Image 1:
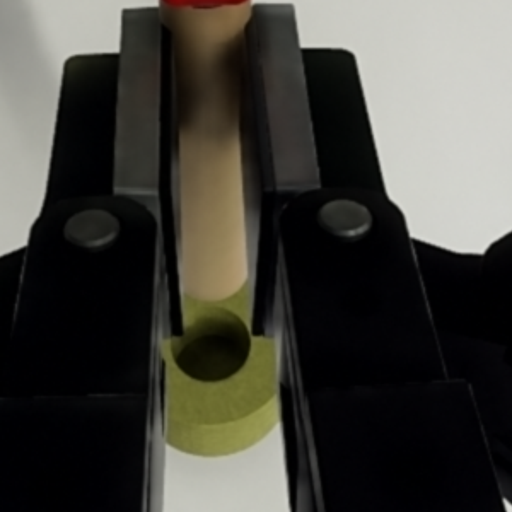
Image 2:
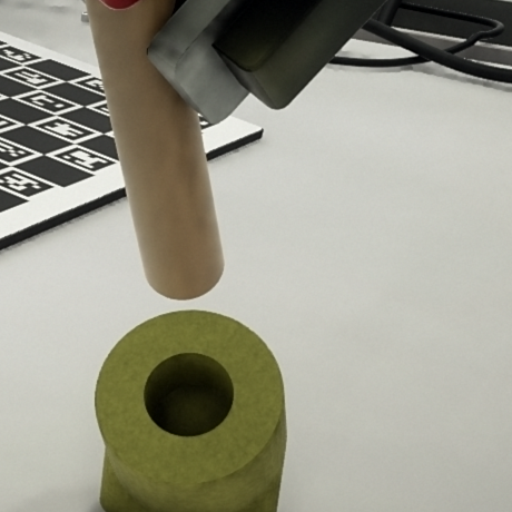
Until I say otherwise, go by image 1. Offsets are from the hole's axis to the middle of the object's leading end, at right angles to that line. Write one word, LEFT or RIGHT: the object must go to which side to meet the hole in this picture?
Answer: LEFT

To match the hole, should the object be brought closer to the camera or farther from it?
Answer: Farther

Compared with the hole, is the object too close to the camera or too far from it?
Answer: Too close
